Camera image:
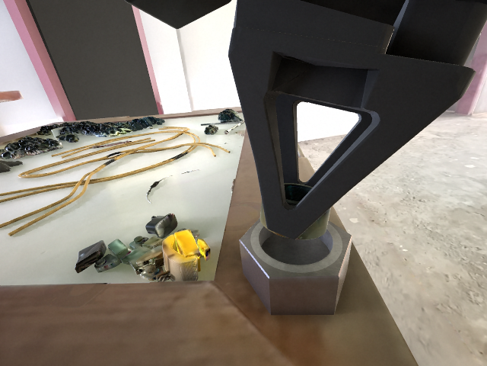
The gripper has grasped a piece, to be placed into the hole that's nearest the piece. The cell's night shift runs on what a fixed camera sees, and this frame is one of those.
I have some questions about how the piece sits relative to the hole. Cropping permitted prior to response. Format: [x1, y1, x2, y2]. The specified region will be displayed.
[200, 170, 330, 300]
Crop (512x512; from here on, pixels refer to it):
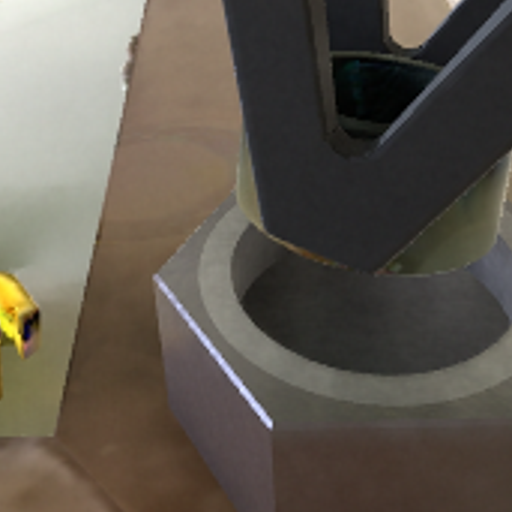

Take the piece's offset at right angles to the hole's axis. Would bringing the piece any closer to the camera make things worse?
No

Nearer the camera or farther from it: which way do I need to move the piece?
Nearer the camera.

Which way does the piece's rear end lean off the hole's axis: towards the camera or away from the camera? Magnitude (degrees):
away, 10 degrees

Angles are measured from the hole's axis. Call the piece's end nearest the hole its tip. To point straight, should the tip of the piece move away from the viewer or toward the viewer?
away

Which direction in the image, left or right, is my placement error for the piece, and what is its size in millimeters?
Left, 1 mm

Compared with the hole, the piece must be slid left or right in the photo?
Right

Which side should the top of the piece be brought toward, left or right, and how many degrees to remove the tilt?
Left, 7°

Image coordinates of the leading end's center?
[362, 209]

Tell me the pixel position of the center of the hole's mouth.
[371, 265]

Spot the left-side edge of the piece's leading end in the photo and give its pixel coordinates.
[236, 189]

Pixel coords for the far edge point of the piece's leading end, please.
[361, 158]

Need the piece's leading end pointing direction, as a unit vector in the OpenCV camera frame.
[-0.07, 0.95, 0.31]

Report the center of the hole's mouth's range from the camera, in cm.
12.6 cm

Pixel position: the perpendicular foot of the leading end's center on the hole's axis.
[372, 240]

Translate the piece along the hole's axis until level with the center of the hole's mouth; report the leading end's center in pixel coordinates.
[362, 234]

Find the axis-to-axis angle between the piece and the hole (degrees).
12 degrees
